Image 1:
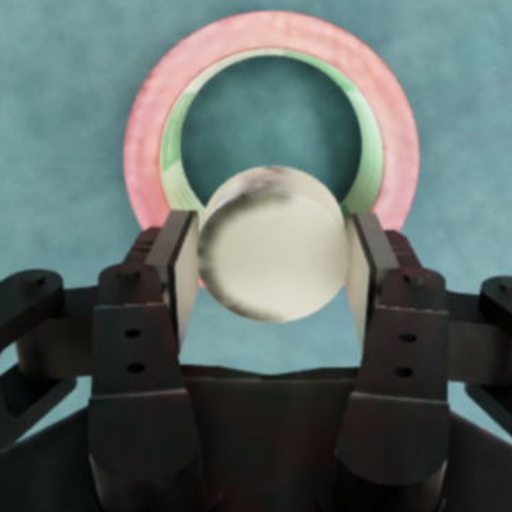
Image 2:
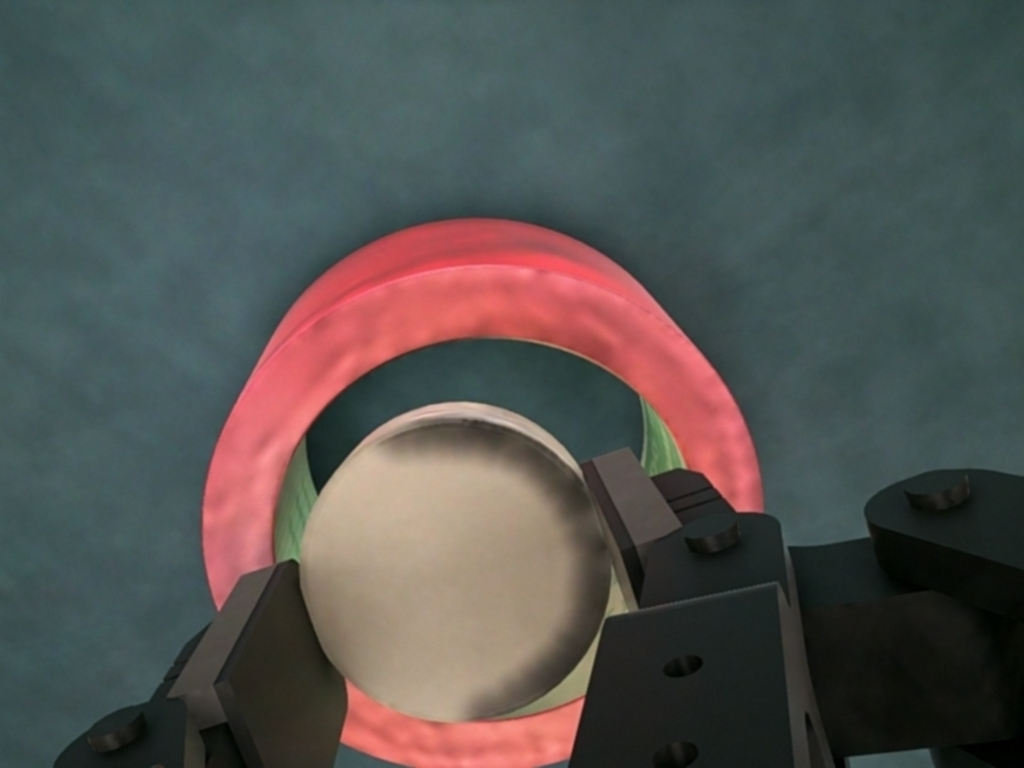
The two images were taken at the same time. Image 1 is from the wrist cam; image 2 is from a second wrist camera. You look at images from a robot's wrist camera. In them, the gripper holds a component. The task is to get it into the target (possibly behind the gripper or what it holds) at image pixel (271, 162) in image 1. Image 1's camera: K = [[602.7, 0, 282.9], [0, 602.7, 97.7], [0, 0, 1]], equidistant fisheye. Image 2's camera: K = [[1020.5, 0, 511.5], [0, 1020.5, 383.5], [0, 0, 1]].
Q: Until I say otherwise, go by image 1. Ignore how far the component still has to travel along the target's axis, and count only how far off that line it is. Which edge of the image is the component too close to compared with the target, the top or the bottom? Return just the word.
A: bottom
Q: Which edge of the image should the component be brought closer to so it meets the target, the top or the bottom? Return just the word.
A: top
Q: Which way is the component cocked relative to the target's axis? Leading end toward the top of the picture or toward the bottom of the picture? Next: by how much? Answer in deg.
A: 13.0° up
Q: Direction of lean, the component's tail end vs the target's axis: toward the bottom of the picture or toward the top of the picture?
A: Down
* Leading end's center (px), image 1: (273, 230)
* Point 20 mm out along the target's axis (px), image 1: (271, 171)
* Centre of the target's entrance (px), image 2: (488, 542)
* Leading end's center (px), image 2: (460, 538)
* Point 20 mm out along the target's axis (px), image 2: (495, 600)
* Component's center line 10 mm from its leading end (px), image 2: (458, 557)
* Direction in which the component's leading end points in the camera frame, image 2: [-0.01, -0.10, 0.99]
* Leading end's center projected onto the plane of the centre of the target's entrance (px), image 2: (456, 464)
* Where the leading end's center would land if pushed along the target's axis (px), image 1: (272, 210)
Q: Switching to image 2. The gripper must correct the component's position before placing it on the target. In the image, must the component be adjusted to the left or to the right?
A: To the right
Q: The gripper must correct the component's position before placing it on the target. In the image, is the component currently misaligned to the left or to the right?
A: To the left
